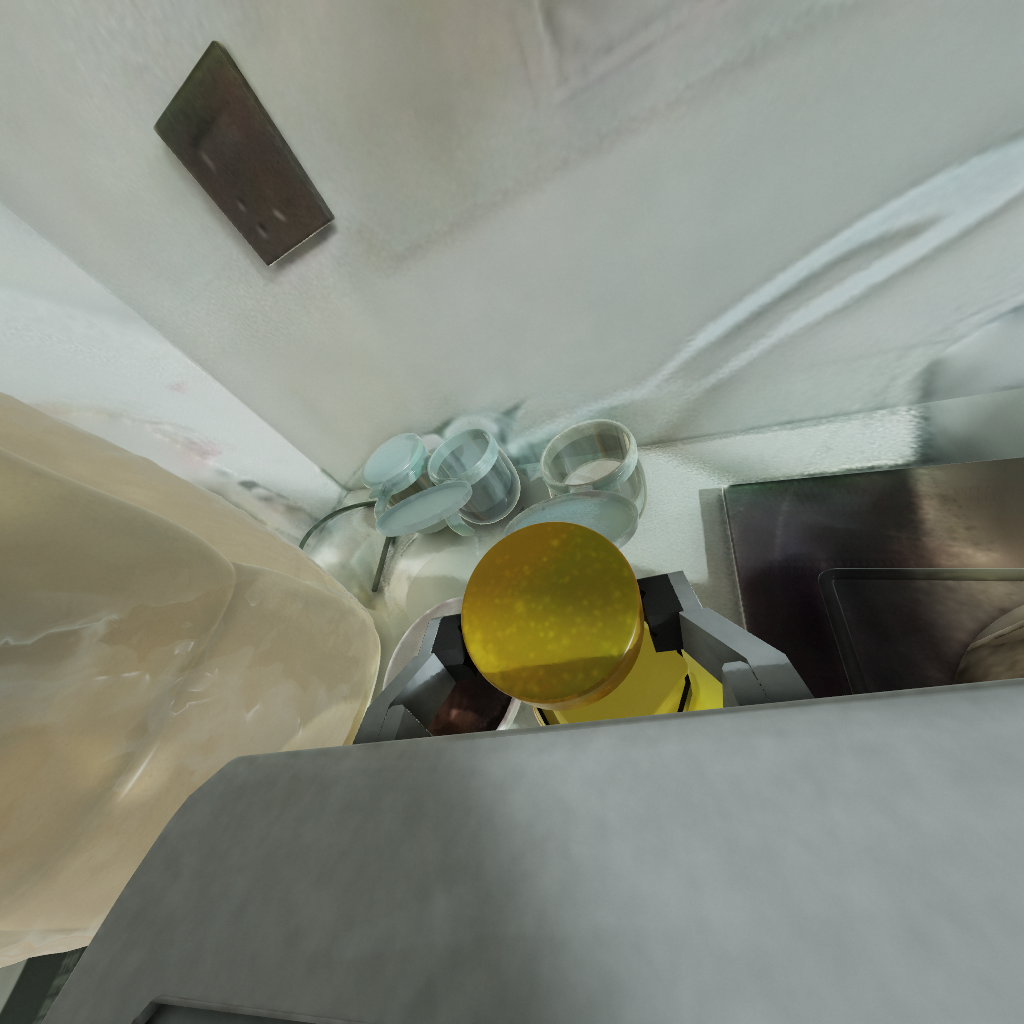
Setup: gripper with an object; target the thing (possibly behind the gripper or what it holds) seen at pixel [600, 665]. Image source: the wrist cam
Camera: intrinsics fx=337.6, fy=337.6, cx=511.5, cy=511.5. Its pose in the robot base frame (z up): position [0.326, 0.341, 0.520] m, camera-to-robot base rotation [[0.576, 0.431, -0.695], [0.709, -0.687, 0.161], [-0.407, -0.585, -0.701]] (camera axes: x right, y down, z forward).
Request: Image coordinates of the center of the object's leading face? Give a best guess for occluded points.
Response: (556, 616)

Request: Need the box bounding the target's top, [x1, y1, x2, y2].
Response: [521, 586, 695, 773]

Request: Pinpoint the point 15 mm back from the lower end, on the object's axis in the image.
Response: (546, 603)

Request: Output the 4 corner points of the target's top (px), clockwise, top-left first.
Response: (595, 586), (695, 665), (606, 773), (521, 666)

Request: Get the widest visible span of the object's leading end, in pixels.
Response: 168

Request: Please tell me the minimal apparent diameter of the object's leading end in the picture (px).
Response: 161

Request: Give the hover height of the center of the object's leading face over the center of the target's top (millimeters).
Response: 7.5

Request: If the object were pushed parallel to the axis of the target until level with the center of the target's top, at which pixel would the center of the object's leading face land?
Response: (562, 623)

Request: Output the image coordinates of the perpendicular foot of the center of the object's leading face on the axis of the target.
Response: (594, 659)

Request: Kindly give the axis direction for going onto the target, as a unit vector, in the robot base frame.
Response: [0.00, 0.00, -1.00]

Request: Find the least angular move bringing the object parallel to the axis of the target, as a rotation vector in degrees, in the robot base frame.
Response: [1, -6, 0]

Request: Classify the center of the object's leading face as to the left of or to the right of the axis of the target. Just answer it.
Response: left

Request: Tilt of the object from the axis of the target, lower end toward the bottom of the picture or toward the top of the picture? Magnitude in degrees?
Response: 4.4 deg up

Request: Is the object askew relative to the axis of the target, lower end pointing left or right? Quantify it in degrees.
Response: 4.4 deg left

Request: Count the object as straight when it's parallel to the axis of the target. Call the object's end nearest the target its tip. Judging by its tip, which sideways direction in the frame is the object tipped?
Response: Left

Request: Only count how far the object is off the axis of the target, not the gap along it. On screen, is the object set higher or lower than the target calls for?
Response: higher

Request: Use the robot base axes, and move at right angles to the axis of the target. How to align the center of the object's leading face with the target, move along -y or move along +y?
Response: -y

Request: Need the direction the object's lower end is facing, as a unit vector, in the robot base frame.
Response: [-0.11, -0.01, -0.99]
